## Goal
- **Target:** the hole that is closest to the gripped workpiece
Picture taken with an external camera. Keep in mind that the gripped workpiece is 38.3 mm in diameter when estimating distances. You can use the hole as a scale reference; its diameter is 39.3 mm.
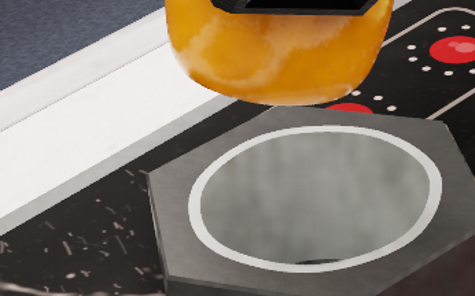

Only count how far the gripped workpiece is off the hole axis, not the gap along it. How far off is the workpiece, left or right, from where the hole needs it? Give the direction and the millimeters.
6.1 mm left
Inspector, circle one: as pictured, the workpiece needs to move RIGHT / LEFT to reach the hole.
Right
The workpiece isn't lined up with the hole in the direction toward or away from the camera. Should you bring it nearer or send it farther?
Nearer
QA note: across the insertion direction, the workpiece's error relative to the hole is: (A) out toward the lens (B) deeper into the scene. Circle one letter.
B
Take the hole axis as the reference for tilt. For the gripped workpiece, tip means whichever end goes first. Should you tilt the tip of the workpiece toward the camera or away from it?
away
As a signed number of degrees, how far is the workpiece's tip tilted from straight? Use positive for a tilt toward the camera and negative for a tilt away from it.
+7°
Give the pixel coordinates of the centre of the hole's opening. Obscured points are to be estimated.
(313, 193)
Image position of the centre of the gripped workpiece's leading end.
(264, 76)
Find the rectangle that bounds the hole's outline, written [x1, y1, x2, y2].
[199, 131, 429, 264]
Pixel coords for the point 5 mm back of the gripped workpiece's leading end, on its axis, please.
(269, 48)
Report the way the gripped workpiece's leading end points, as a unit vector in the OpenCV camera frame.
[-0.12, 0.88, 0.46]
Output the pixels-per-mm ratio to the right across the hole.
5.9
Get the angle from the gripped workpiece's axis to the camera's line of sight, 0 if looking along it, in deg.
68°
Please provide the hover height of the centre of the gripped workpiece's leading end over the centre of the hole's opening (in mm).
18.3 mm
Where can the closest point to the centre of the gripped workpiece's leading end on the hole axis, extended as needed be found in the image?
(304, 101)
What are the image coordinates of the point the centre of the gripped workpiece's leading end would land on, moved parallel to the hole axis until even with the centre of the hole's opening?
(274, 166)
